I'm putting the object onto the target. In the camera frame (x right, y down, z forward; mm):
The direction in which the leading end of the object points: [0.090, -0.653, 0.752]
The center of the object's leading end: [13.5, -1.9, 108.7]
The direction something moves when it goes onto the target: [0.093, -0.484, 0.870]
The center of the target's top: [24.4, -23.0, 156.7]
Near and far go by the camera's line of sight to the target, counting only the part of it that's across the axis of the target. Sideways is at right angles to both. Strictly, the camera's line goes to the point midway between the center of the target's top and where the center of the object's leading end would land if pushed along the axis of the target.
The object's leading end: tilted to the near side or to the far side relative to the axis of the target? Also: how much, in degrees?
near side, 12°
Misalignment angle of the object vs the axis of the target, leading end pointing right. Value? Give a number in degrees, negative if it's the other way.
2
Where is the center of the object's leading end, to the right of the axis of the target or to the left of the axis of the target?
left
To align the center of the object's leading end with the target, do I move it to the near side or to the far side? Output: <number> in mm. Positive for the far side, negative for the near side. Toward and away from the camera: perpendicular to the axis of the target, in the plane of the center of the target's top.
6
